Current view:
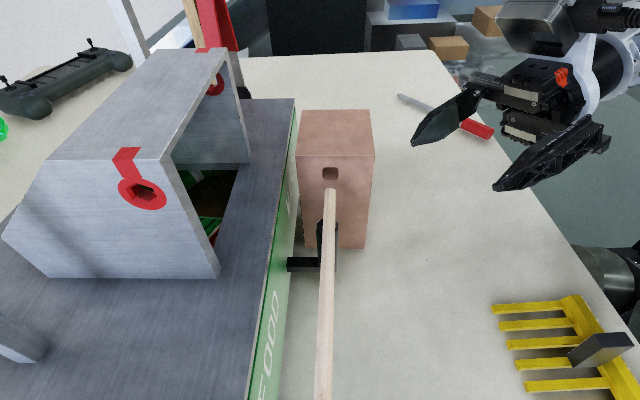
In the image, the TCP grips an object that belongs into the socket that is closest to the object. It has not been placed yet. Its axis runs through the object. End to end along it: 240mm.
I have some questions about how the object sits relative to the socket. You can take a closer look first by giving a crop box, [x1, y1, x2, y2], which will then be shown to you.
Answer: [290, 140, 390, 240]
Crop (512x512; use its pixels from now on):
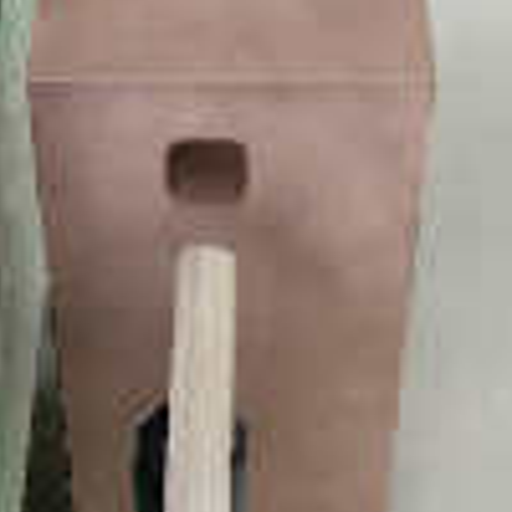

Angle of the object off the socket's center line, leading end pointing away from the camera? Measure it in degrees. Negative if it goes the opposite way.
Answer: 6

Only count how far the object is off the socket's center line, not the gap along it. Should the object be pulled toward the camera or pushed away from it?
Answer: pulled

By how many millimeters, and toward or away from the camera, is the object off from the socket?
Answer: 1.7 mm away from the camera.

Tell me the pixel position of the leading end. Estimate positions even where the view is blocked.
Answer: [206, 267]

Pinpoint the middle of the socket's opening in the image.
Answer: [206, 172]

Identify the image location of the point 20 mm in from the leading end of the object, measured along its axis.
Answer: [202, 362]

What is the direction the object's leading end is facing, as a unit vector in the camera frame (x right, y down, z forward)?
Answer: [0.05, -0.64, 0.77]

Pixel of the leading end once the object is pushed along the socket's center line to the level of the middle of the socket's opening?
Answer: [208, 180]

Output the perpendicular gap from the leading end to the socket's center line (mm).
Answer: 1.7
